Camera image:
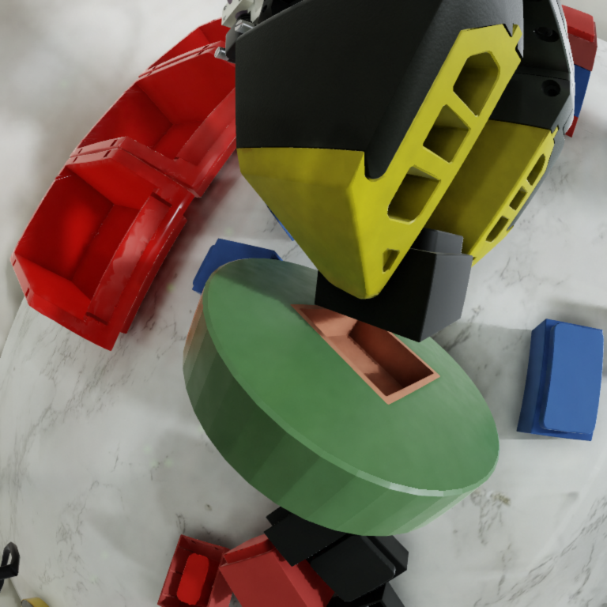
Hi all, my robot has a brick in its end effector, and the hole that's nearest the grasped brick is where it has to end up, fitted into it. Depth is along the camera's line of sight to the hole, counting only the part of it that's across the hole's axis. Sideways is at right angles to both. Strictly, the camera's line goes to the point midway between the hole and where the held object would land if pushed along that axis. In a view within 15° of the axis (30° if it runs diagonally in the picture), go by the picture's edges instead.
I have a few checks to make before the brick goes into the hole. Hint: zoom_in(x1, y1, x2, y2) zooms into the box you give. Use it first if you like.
zoom_in(240, 190, 550, 500)
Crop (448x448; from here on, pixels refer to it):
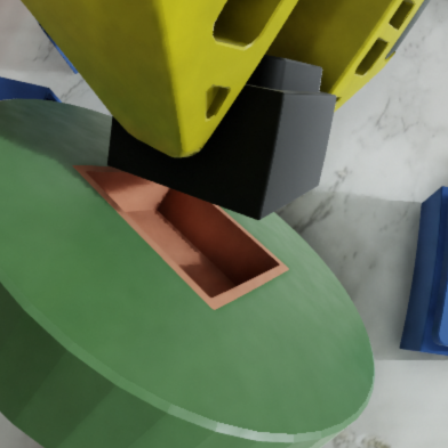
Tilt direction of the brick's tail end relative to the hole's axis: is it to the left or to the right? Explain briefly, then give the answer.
Leading end at (220, 176)
10 mm back along its center line: (229, 125)
If it were straight, that would be at (248, 133)
The difference has a component of 20.0 px to the left
At about 5.28 px/mm, that's 20.0 / 5.28 = 3.8 mm
Its tail end leans asin(3.8 / 10) = 22° that way, so its leading end points to the right
Answer: left
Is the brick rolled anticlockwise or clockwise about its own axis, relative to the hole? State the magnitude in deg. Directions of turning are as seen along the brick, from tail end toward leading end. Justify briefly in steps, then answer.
Across its leading end, its midline runs from (156, 155) to (294, 200)
Matched to the hole, that would run from (157, 155) to (293, 201)
So it's rolled about 1° anticlockwise
Answer: 1° anticlockwise
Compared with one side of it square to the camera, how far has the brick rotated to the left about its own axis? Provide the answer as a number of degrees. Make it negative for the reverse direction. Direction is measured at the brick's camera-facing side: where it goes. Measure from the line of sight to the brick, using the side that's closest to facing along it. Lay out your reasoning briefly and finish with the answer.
Across its leading end, its midline runs from (156, 155) to (294, 200)
Square to the camera, that would run from (142, 161) to (298, 191)
So it's rolled about 27° to the left
Answer: 27
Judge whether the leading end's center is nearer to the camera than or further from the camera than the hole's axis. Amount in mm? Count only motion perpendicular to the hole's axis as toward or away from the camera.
0.2 mm further
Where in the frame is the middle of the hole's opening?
(191, 222)
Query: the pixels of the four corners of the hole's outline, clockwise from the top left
(84, 171), (178, 174), (280, 264), (210, 298)
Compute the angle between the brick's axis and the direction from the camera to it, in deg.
75
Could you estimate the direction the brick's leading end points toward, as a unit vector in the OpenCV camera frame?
[-0.10, 0.96, 0.27]
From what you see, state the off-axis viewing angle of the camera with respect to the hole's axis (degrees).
69
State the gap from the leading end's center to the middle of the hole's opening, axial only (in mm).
11.2
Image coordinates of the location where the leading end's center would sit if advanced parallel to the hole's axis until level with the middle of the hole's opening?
(190, 221)
